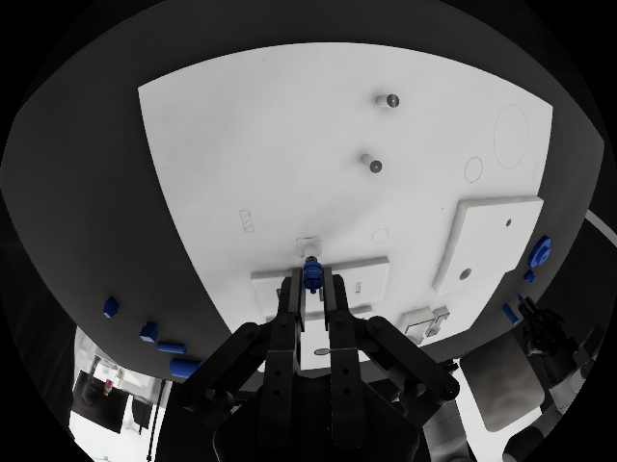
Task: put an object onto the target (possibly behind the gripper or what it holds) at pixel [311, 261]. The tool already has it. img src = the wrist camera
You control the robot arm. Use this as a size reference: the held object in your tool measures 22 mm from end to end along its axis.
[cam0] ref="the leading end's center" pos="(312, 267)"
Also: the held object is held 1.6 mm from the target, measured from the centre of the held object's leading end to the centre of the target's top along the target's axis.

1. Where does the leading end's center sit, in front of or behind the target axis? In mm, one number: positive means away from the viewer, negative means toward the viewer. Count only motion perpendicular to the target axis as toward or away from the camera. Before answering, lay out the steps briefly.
Leading end at (312, 267), target at (311, 261)
Gap along the axis ≈ 1.6 mm
Pushed straight on, it lands at (312, 266)
Its miss has a component of 5.3 px away from the viewer
Scale that way ≈ 1.06 px/mm
Offset = 5.3 / 1.06 = 5.0 mm
So: 5.0
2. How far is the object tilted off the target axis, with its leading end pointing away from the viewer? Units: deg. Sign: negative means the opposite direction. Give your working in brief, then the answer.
Leading end at (312, 267)
20 mm back along its center line: (312, 289)
If it were straight, that would be at (315, 288)
The difference has a component of 1.2 px away from the viewer
At about 1.03 px/mm, that's 1.2 / 1.03 = 1.2 mm
Its rear end leans asin(1.2 / 20) = 3° that way, so its leading end points toward the viewer
So: -3
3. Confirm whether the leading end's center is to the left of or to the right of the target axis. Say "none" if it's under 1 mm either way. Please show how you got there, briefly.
Leading end at (312, 267), target at (311, 261)
Gap along the axis ≈ 1.6 mm
Pushed straight on, it lands at (312, 266)
Its miss has a component of 0.1 px to the right
Scale that way ≈ 1.41 px/mm
Offset = 0.1 / 1.41 = 0.1 mm
So: none
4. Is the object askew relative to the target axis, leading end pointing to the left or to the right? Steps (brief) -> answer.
Leading end at (312, 267)
20 mm back along its center line: (312, 289)
If it were straight, that would be at (315, 288)
The difference has a component of 2.7 px to the left
At about 1.56 px/mm, that's 2.7 / 1.56 = 1.7 mm
Its rear end leans asin(1.7 / 20) = 5° that way, so its leading end points to the right
So: right
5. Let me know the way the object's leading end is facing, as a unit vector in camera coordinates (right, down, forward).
[0.00, -0.59, 0.81]
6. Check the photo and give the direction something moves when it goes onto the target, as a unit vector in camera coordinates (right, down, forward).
[-0.08, -0.53, 0.84]
